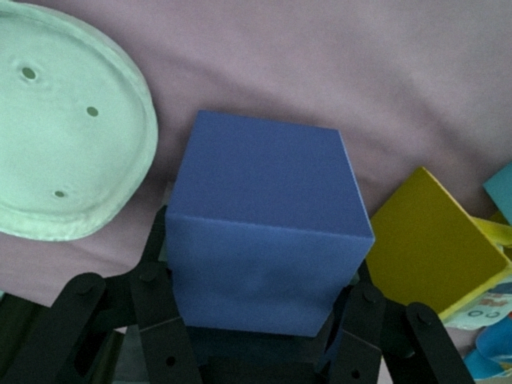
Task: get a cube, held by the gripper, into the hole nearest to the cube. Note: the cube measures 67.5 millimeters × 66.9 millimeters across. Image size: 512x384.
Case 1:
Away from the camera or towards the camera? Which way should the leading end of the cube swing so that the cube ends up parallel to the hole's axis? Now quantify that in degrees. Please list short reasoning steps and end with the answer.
Leading end at (247, 268)
50 mm back along its center line: (262, 201)
If it were straight, that would be at (260, 206)
The difference has a component of 5.1 px away from the camera
At about 1.71 px/mm, that's 5.1 / 1.71 = 3.0 mm
Its tail end leans asin(3.0 / 50) = 3° that way, so its leading end points towards the camera
So: Away, 3°
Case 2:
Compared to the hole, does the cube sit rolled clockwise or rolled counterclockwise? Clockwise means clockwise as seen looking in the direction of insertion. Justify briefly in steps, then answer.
Across its leading end, its midline runs from (184, 262) to (308, 275)
Matched to the hole, that would run from (183, 263) to (308, 273)
So it's rolled about 2° clockwise
So: Clockwise
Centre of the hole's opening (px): (244, 272)
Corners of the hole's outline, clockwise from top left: (190, 219), (299, 228), (313, 341), (169, 334)
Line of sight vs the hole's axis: 31°
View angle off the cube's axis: 35°
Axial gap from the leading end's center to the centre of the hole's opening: 5.1 mm
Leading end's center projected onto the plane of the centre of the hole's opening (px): (246, 273)
